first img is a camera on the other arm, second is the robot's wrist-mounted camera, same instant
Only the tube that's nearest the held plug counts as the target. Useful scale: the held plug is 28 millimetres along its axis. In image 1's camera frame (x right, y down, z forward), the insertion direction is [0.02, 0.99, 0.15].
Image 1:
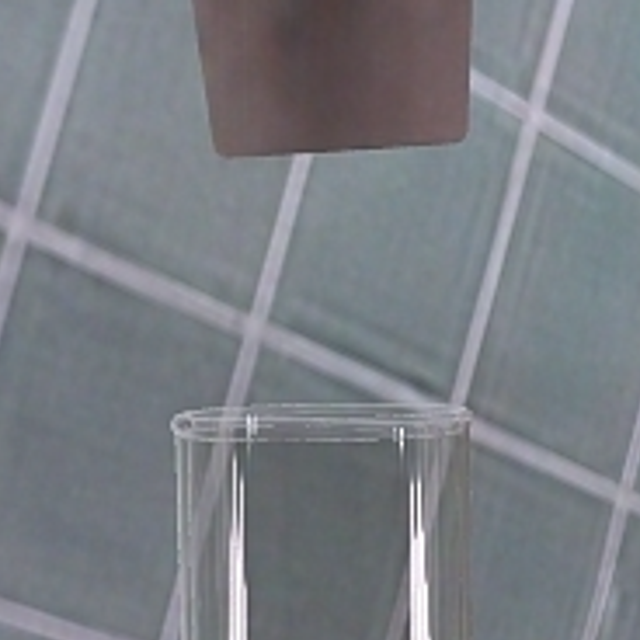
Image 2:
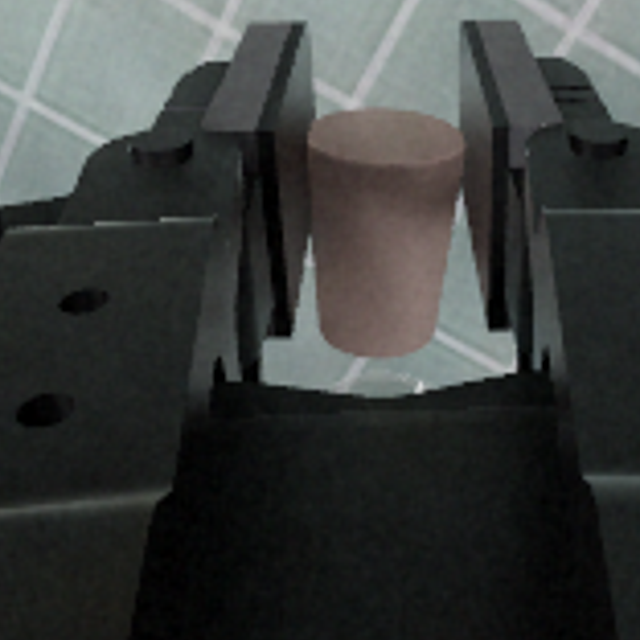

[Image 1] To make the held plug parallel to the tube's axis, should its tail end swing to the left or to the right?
Right

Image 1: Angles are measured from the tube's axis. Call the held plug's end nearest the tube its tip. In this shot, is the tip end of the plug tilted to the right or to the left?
It's tilted to the right.

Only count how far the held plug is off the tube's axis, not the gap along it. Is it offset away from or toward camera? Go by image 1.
Toward

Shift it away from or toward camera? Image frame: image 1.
Away

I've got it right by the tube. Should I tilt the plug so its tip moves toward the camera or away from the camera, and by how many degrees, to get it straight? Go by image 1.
Tip toward the camera, 4°

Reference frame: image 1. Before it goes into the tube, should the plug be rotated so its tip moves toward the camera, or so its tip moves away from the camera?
It should be rotated so its tip moves toward the camera.

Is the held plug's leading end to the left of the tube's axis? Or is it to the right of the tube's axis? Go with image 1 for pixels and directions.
Right

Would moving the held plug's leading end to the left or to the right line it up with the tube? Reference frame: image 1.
Left

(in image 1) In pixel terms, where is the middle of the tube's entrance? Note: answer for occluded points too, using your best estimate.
(322,412)

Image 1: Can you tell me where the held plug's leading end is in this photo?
(341,151)

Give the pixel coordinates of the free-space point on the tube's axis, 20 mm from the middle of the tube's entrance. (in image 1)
(315,94)

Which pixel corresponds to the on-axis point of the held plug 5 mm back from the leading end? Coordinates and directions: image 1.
(336,66)

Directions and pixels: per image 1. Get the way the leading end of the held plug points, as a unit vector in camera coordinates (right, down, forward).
[0.06, 0.97, 0.22]

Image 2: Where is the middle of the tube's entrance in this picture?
(390,408)

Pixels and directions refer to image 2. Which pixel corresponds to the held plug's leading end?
(377,328)

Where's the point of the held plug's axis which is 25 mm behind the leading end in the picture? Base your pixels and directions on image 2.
(384,152)

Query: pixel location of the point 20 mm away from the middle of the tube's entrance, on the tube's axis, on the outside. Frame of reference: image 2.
(408,287)

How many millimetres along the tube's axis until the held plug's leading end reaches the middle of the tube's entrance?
16.1 mm

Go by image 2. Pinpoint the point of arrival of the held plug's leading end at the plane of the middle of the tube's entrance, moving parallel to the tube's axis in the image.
(363,427)

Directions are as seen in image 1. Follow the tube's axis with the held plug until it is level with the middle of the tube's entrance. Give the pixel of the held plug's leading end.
(345,417)

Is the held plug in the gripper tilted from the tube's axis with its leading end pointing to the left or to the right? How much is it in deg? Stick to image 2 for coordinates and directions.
Right, 5°
